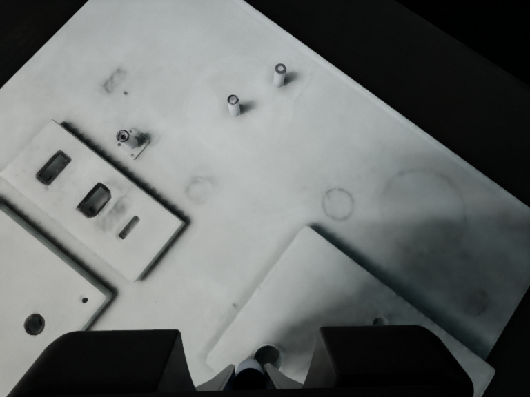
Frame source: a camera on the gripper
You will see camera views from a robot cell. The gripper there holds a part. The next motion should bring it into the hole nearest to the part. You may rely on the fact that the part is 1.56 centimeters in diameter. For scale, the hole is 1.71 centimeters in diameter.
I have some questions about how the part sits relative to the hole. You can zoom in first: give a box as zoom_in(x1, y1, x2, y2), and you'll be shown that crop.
zoom_in(180, 287, 290, 397)
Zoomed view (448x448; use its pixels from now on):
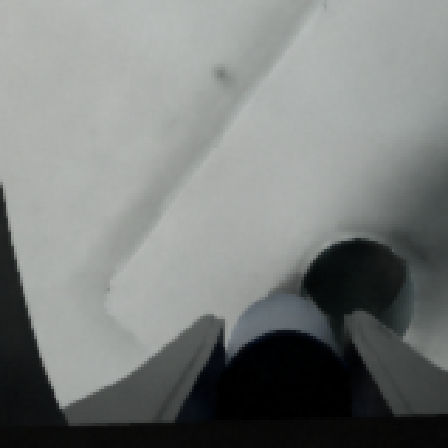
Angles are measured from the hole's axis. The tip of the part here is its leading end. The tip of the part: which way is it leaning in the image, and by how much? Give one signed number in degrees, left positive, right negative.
2°
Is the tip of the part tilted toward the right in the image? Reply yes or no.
no
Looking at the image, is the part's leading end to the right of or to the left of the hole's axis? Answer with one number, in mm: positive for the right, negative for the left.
-11.5
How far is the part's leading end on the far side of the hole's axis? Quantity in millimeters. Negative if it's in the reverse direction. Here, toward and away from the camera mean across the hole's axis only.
4.3
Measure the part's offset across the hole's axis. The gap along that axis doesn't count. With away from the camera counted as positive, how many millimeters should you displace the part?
-4.3 mm
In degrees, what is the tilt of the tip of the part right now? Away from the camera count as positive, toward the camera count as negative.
+17°
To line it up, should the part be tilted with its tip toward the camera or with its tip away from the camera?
Tilt it 17° with its tip toward the camera.
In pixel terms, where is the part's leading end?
[281, 354]
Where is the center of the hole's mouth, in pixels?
[357, 299]
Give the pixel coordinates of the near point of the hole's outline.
[355, 238]
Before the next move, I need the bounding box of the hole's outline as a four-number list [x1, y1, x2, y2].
[300, 239, 414, 360]
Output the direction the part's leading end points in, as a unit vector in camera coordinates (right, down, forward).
[-0.06, 0.42, 0.91]
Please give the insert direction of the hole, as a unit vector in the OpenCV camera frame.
[-0.04, 0.14, 0.99]
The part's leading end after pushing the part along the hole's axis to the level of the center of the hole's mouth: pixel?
[282, 334]
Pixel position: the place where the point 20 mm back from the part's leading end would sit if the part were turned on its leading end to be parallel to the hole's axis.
[278, 427]
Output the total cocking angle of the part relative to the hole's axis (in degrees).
17 deg
